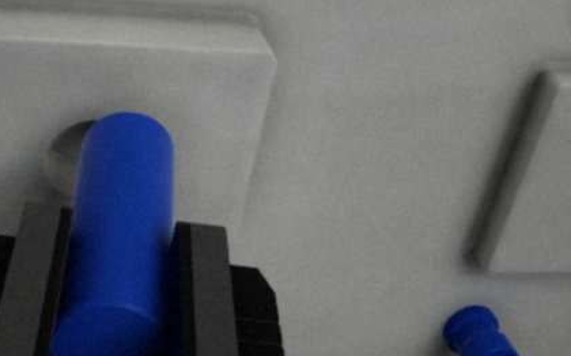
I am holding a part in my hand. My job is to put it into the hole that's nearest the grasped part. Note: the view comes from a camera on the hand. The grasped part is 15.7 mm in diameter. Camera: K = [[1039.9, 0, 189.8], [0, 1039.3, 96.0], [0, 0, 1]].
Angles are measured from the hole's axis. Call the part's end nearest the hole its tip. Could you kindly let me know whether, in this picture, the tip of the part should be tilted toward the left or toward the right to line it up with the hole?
The tip should be tilted toward the left.
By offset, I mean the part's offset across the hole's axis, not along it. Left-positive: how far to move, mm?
7 mm
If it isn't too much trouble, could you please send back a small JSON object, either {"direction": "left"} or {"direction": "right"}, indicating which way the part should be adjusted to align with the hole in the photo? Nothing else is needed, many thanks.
{"direction": "left"}
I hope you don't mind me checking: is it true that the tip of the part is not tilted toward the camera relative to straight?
Yes
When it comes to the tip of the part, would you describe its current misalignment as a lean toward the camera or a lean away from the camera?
Away
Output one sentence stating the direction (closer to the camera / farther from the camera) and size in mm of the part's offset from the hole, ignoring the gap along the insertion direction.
The part is 8 mm closer to the camera.
